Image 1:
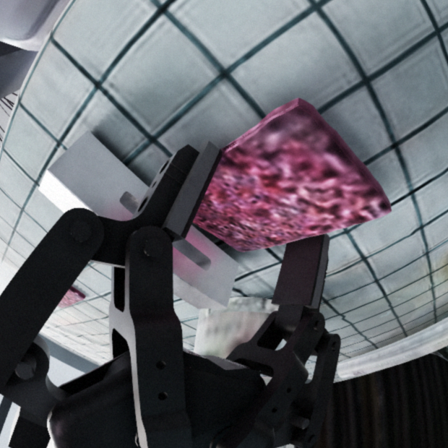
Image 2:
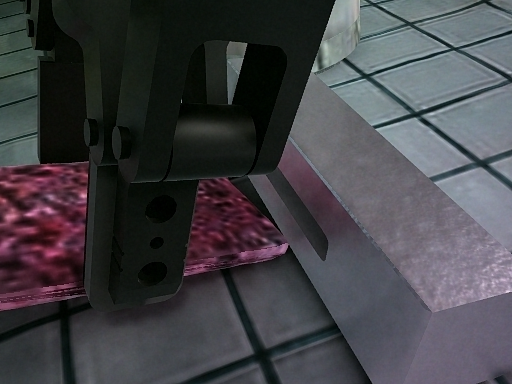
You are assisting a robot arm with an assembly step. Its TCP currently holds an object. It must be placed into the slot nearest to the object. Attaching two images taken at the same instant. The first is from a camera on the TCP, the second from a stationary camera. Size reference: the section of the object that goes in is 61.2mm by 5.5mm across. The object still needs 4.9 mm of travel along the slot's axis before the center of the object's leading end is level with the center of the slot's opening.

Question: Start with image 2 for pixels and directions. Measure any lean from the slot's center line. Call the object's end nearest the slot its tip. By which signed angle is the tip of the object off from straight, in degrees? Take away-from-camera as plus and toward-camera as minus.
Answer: +11°
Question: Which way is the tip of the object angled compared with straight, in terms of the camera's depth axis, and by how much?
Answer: Away from the camera, 11°
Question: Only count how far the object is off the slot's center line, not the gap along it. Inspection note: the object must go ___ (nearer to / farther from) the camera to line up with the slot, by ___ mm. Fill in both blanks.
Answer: Nearer to, 21.2 mm
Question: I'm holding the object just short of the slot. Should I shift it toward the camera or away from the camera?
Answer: I should shift it toward the camera.
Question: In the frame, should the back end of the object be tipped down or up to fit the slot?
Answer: down
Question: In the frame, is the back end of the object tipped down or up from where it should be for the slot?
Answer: up
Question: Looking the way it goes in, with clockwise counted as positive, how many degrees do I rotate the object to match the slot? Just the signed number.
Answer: +4
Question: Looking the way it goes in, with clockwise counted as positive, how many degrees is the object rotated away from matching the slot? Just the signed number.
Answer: -4
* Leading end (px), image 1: (203, 226)
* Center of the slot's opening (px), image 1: (169, 234)
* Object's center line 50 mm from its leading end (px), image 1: (267, 202)
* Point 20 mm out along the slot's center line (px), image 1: (193, 226)
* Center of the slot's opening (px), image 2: (278, 181)
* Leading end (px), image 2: (244, 197)
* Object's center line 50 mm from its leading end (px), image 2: (89, 215)
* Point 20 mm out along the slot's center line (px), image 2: (213, 191)
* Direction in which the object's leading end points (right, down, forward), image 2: [0.87, -0.10, 0.49]
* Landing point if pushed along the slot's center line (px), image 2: (257, 195)
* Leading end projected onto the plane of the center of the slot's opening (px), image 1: (197, 228)
